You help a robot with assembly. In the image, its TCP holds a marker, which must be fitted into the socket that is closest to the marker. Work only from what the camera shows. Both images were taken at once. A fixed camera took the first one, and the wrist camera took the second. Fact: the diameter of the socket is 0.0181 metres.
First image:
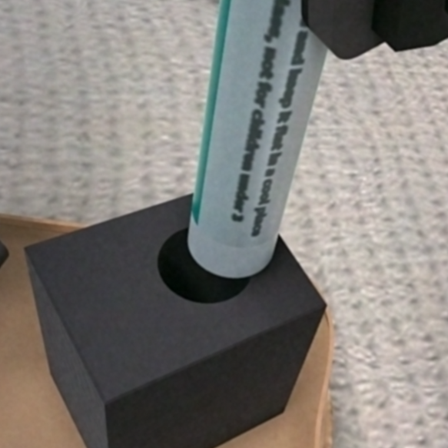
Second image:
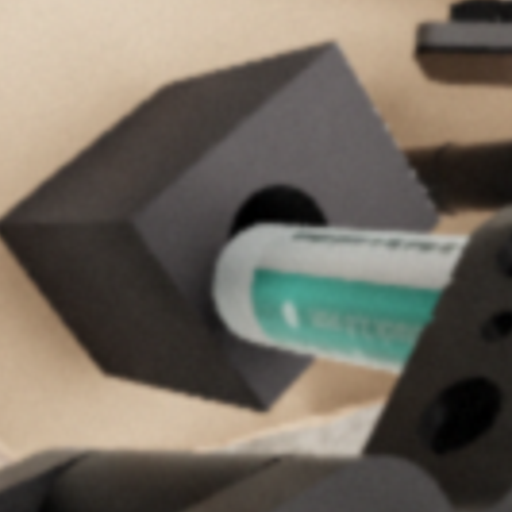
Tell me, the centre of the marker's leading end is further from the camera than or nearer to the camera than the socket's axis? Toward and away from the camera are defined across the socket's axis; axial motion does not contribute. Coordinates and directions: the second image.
nearer

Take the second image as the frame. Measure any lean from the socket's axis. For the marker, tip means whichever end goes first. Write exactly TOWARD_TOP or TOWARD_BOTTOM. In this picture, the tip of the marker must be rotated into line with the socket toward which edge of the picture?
TOWARD_BOTTOM
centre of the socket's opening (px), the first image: (206, 263)
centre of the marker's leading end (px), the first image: (231, 244)
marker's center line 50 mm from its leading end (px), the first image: (273, 35)
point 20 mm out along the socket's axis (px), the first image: (215, 198)
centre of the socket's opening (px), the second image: (281, 247)
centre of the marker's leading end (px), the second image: (262, 283)
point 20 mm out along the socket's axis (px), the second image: (371, 247)
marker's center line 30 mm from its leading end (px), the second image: (403, 302)
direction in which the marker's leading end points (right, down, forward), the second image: [-0.66, 0.03, 0.75]
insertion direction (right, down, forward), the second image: [-0.66, 0.08, 0.74]
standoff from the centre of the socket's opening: 1 mm
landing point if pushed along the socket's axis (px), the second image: (259, 283)
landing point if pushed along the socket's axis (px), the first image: (230, 247)
